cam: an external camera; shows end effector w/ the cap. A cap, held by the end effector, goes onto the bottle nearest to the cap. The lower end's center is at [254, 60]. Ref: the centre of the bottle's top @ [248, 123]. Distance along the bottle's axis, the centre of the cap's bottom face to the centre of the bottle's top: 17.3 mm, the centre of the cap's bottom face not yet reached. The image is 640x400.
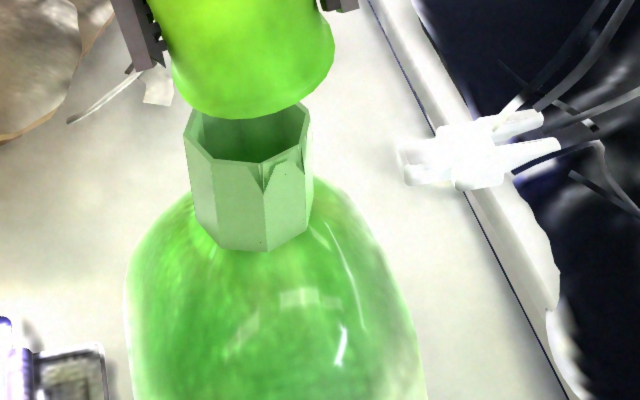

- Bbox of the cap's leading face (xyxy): [173, 6, 336, 120]
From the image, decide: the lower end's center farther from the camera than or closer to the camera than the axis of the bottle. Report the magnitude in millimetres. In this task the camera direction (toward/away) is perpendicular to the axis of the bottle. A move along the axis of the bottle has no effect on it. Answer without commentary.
1.1 mm farther
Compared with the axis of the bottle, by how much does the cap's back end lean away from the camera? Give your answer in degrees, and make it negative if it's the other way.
-4.2
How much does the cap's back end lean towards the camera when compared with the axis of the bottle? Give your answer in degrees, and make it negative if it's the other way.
+4.2
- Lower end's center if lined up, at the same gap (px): [242, 65]
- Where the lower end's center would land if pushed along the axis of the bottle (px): [259, 119]
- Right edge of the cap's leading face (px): [336, 45]
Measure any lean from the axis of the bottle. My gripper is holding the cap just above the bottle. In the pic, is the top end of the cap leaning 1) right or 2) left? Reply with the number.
2
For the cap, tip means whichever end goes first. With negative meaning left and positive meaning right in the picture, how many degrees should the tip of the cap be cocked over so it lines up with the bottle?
-8.1°
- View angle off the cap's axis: 48.8°
